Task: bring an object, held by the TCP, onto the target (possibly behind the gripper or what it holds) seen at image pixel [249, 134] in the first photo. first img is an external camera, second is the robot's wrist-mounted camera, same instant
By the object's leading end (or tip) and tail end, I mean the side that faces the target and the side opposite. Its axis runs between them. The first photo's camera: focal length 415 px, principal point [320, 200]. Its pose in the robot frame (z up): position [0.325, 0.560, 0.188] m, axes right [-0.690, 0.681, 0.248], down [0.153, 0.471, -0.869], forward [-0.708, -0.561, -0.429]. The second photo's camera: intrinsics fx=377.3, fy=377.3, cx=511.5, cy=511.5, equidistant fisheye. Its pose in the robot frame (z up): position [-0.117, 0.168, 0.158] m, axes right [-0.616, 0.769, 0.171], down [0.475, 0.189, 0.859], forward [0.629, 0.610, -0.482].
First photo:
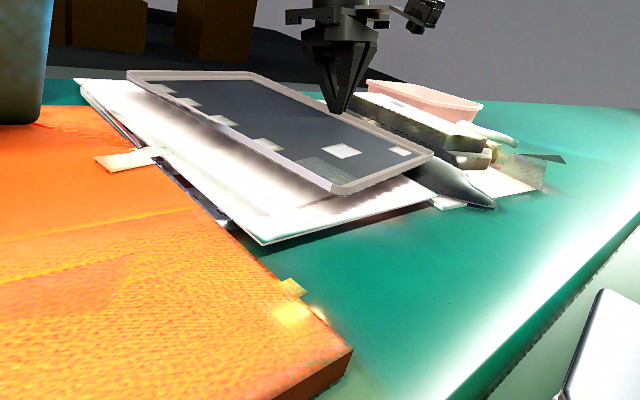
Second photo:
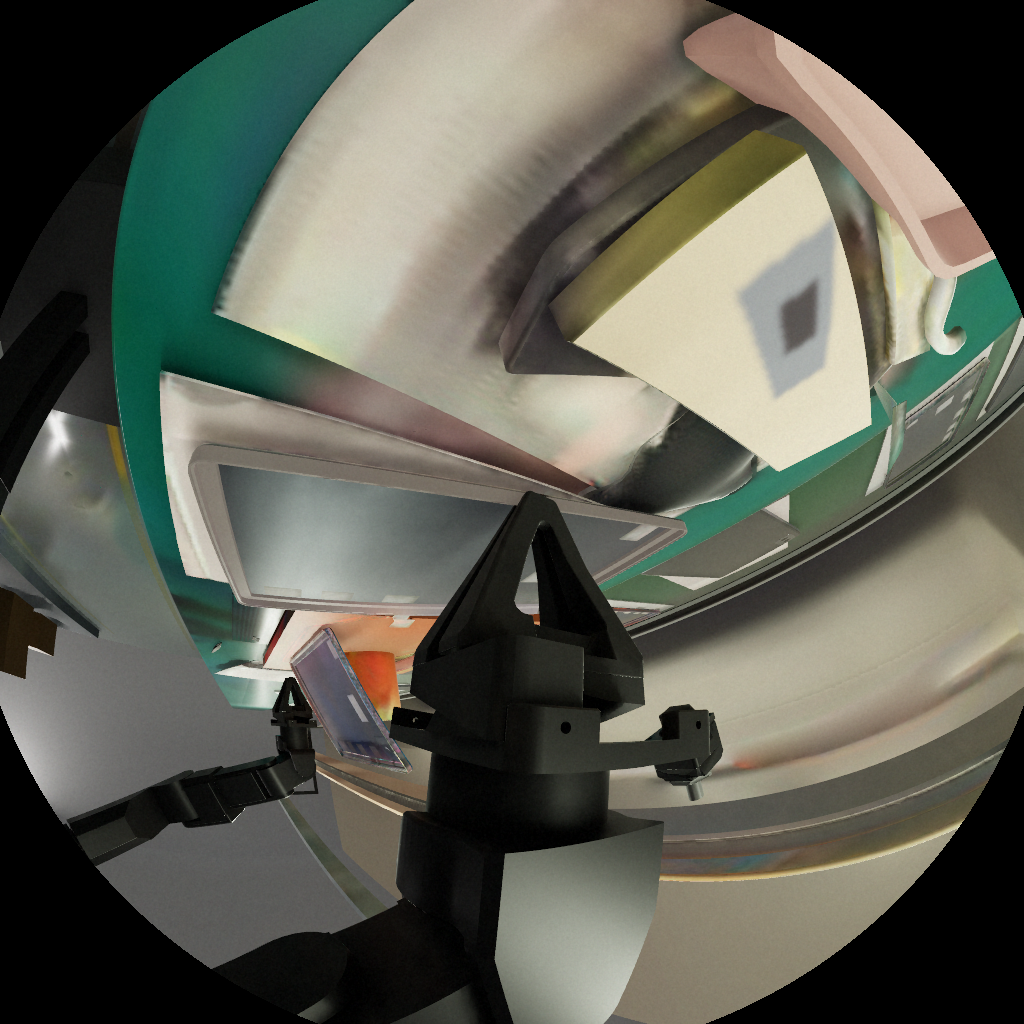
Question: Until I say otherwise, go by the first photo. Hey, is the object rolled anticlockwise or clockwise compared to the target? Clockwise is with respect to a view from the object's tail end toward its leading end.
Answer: anticlockwise

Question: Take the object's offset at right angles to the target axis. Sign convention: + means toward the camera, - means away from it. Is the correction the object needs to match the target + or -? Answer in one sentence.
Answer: The correction is +.

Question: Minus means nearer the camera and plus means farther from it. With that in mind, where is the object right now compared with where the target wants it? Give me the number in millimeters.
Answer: +12.9 mm

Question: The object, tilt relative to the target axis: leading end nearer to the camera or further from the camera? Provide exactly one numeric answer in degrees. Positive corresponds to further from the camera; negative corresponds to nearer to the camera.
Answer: 1

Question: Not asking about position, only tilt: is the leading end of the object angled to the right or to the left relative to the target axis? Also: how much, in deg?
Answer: 0°

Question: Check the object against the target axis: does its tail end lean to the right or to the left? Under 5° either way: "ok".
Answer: ok

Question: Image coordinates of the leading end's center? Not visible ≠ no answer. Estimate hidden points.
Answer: [281, 120]

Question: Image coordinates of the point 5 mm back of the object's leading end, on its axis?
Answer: [282, 115]

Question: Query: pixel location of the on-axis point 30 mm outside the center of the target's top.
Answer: [255, 103]

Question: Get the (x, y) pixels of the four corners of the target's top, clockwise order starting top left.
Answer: [73, 77], [242, 86], [441, 195], [266, 247]

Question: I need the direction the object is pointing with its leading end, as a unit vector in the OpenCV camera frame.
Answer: [-0.24, 0.86, 0.44]

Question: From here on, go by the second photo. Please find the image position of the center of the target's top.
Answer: [412, 557]

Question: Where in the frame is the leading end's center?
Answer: [445, 564]

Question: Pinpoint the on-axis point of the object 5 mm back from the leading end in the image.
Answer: [446, 572]

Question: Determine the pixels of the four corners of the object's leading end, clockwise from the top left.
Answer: [192, 437], [687, 519], [542, 604], [240, 593]

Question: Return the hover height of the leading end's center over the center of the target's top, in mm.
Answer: 15.6

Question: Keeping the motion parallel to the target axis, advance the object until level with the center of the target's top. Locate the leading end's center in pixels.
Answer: [443, 540]

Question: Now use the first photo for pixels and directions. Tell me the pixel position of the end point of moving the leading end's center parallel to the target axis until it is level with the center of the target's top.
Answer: [277, 136]

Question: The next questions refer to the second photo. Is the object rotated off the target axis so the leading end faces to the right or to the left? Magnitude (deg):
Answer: 0°

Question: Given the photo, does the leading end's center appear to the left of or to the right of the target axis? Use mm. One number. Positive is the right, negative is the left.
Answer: 20.4

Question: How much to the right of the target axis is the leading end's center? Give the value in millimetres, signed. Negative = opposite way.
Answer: 20.4
